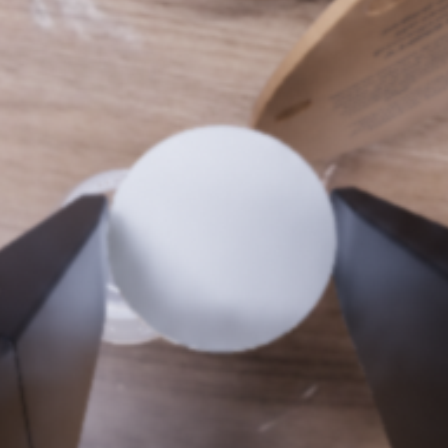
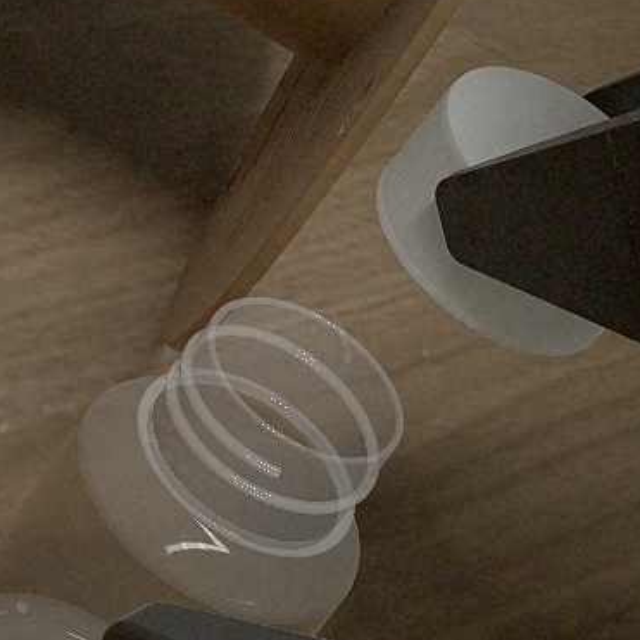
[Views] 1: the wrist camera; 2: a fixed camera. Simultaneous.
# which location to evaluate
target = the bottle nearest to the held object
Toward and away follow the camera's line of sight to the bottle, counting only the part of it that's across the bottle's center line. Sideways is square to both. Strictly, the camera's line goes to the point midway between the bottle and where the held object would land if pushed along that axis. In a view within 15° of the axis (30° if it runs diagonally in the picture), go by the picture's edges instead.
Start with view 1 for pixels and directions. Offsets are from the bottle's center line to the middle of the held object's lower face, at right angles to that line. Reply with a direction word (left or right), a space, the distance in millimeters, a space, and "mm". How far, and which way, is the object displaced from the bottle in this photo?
right 15.9 mm
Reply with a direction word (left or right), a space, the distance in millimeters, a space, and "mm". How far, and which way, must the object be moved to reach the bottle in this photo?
left 15.9 mm
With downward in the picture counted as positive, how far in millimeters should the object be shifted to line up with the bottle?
-6.6 mm
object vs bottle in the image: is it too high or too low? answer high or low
low
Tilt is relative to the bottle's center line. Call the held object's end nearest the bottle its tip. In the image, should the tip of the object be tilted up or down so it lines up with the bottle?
down
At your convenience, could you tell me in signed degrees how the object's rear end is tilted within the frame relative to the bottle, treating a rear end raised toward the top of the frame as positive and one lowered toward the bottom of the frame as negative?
-2°
